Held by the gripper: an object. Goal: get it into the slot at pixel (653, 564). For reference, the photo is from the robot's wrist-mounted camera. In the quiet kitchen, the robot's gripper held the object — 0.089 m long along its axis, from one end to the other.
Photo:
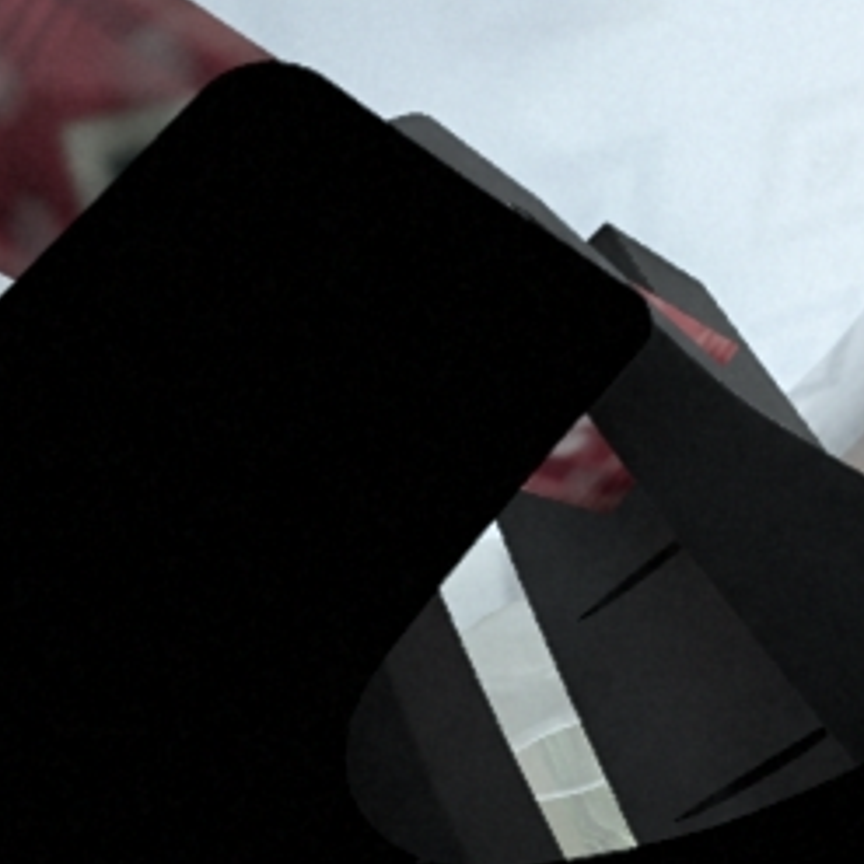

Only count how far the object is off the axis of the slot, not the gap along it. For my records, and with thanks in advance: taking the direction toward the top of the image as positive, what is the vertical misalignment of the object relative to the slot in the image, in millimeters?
+16.4 mm
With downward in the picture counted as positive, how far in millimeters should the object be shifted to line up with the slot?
+16.4 mm
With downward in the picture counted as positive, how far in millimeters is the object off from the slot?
-16.4 mm
